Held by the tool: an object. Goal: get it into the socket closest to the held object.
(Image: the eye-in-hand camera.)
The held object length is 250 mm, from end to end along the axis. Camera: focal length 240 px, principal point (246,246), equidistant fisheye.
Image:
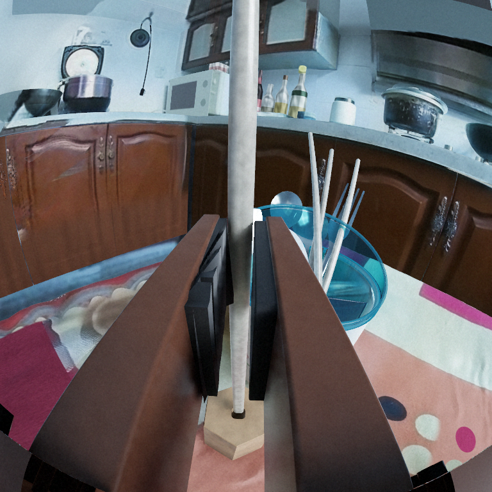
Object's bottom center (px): (238,408)
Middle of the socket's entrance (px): (238,413)
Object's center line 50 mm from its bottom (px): (238,377)
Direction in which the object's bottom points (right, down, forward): [-0.03, 0.85, 0.52]
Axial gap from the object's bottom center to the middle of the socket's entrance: 5.6 mm
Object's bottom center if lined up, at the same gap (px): (239,409)
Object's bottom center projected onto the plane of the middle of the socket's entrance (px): (237,412)
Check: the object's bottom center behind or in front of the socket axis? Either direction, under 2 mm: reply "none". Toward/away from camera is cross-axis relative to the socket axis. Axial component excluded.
none
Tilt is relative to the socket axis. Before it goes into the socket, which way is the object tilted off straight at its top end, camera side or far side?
Camera side
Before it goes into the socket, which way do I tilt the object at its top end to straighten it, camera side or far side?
Far side
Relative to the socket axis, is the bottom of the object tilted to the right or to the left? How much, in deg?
Right, 3.7°
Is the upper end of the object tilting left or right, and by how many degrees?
Left, 3.7 degrees
